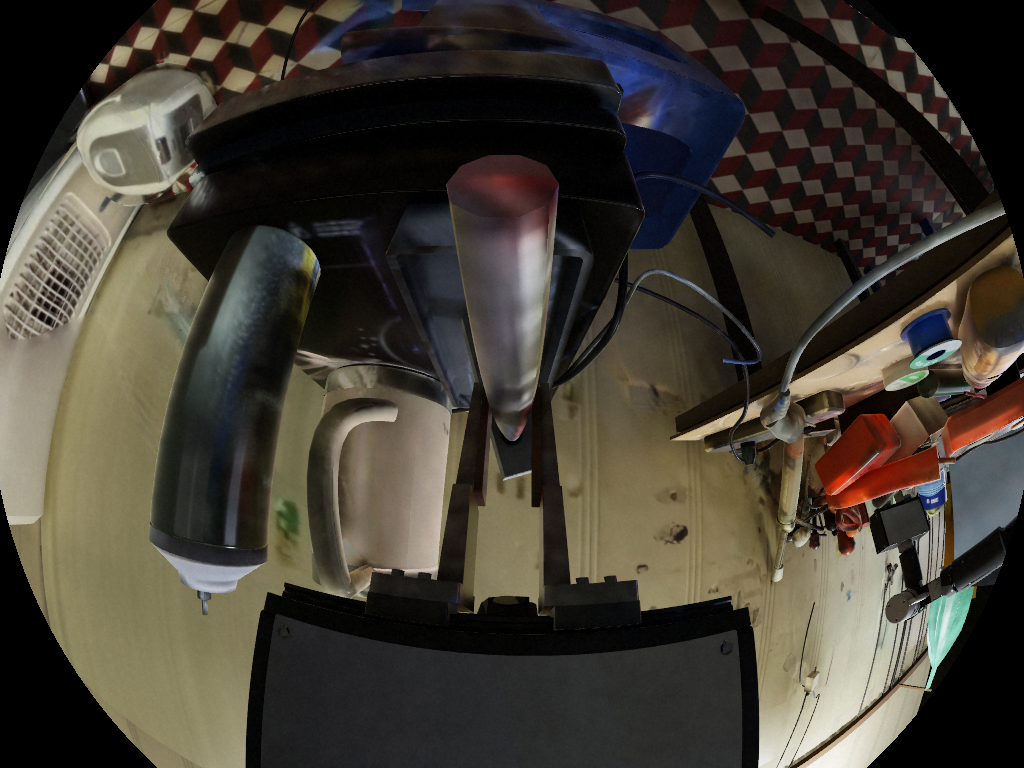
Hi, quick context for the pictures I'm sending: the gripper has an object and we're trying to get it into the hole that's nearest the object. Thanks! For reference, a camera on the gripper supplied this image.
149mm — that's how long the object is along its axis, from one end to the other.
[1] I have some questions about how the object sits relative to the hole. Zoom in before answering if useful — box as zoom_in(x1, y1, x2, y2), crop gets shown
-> zoom_in(470, 370, 570, 470)
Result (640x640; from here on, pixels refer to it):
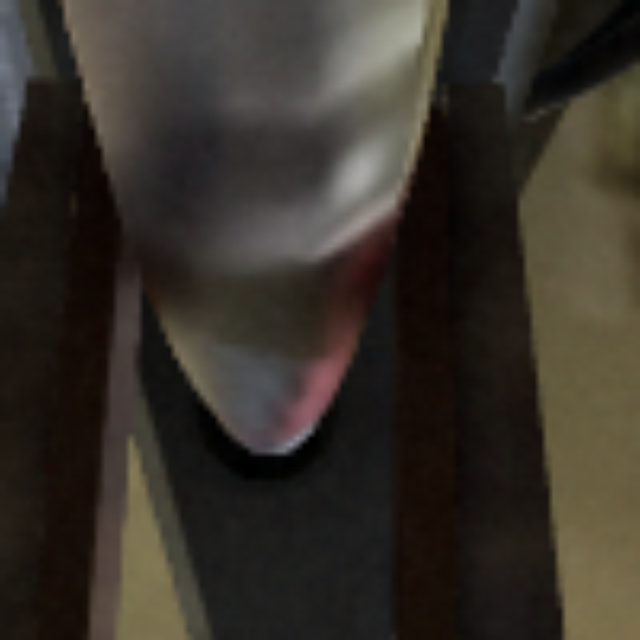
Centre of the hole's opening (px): (266, 409)
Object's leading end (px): (269, 407)
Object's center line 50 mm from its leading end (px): (260, 194)
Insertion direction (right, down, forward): [-0.11, 0.35, 0.93]
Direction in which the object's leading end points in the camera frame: [0.01, 0.39, 0.92]
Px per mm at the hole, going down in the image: 11.7
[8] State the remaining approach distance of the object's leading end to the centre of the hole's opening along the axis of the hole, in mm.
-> Hard to tell from nearly end-on: about 0 to 8 mm. A side view would settle it.
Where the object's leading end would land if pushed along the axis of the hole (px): (266, 415)
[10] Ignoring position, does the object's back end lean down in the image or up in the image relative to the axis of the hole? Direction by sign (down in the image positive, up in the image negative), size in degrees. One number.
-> -3
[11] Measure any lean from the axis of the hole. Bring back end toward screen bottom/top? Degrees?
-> Toward screen bottom, 3°
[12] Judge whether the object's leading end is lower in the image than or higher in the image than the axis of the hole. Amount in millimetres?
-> Lower, 1 mm
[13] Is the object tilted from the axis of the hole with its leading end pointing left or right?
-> Right
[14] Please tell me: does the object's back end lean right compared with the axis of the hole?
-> No
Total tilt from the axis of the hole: 7 degrees
